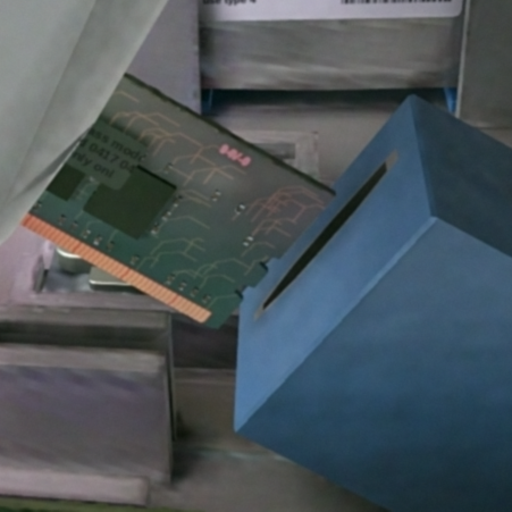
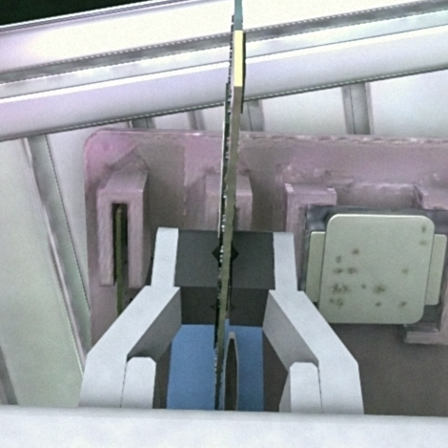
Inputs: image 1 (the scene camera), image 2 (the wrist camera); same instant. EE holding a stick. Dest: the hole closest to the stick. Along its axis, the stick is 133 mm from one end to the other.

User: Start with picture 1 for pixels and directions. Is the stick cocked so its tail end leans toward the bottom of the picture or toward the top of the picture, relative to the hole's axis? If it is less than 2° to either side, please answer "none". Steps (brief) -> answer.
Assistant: Leading end at x=273, y=264
30 mm back along its center line: x=97, y=167
If it were straight, that would be at x=94, y=171
The difference has a component of 4.5 px toward the top of the picture
At about 6.93 px/mm, that's 4.5 / 6.93 = 0.6 mm
Its tail end leans asin(0.6 / 30) = 1° that way, so its leading end points toward the bottom of the picture
Answer: none
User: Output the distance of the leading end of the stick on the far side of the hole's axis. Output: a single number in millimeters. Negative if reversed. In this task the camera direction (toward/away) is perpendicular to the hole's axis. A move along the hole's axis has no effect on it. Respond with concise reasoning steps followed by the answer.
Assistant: Picture 1: leading end at x=273, y=264, hole at x=321, y=241
Picture 2: leading end at x=217, y=362, hole at x=230, y=383
Let g be the gap along the axis, d the offset away from picture 1's camera, and s the offset downward in picture 1
s ≈ 6.4 mm
In picture 1 it looks 4.3 mm out along the axis: 0.94 g + 0.35 d - 0.01 s = 4.3
In picture 2 it looks -4.8 mm across the axis (right is positive): 0.82 d - 0.58 s = -4.8
Solving: g = 5.1 mm, d = -1.3 mm
Answer: -1.3
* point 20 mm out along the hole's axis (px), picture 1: x=204, y=179
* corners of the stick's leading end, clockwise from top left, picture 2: x=217, y=319, x=220, y=319, x=218, y=409, x=214, y=409
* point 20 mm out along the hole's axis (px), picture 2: x=233, y=356
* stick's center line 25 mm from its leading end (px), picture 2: x=220, y=327
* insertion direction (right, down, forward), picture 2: [-0.04, 0.66, 0.75]
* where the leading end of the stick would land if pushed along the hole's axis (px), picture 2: x=217, y=368
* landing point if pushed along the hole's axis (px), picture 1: x=303, y=280
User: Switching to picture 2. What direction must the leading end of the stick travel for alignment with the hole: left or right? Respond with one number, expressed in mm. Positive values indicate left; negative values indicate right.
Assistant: -4.6
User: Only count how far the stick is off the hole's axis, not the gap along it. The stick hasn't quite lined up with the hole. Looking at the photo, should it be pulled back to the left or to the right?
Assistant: It should be pulled back to the right.
